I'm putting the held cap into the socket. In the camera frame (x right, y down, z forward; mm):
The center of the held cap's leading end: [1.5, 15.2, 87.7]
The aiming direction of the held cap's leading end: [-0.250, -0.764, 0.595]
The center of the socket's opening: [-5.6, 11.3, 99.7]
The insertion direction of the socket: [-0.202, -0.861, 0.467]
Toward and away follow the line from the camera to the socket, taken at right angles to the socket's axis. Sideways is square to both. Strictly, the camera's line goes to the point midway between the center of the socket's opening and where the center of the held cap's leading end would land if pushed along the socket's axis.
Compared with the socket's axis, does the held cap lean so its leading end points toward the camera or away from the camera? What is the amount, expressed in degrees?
9° away

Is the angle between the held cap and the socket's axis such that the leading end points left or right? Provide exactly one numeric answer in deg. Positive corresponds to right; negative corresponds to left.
-3

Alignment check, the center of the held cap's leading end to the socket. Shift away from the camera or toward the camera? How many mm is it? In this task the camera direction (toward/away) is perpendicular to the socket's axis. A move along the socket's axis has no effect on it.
8 mm away

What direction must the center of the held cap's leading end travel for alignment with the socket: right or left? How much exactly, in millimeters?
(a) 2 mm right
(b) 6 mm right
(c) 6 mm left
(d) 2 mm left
c
